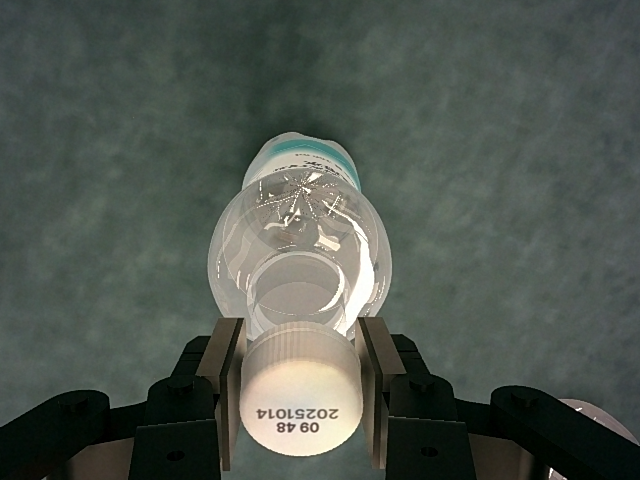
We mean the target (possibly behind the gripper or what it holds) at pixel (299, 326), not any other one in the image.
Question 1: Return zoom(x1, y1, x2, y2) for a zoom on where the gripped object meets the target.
zoom(210, 240, 450, 480)
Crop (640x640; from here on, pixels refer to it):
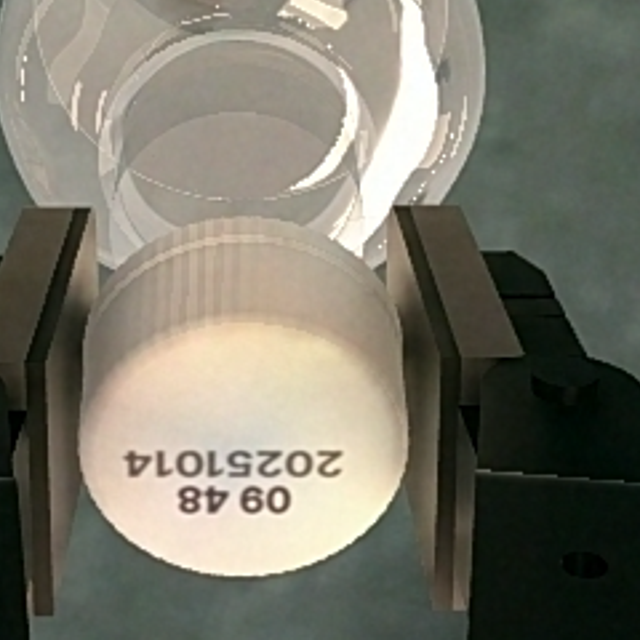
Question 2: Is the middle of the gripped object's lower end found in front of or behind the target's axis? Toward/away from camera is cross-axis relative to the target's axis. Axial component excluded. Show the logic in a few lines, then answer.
Leading end at [243, 350], target at [237, 230]
Gap along the axis ≈ 5.8 mm
Pushed straight on, it lands at [244, 320]
Its miss has a component of 89.3 px away from the viewer
Scale that way ≈ 9.12 px/mm
Offset = 89.3 / 9.12 = 9.8 mm
Answer: Behind
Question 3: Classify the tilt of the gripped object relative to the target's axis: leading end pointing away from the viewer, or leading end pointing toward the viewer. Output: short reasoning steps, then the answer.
Leading end at [243, 350]
10 mm back along its center line: [243, 420]
If it were straight, that would be at [243, 409]
The difference has a component of 10.7 px away from the viewer
At about 9.67 px/mm, that's 10.7 / 9.67 = 1.1 mm
Its back end leans asin(1.1 / 10) = 6° that way, so its leading end points toward the viewer
Answer: Toward
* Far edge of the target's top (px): [235, 344]
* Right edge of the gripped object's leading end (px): [402, 351]
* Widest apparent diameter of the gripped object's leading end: 319 px
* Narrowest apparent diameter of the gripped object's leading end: 259 px
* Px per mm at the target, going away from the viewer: 9.3
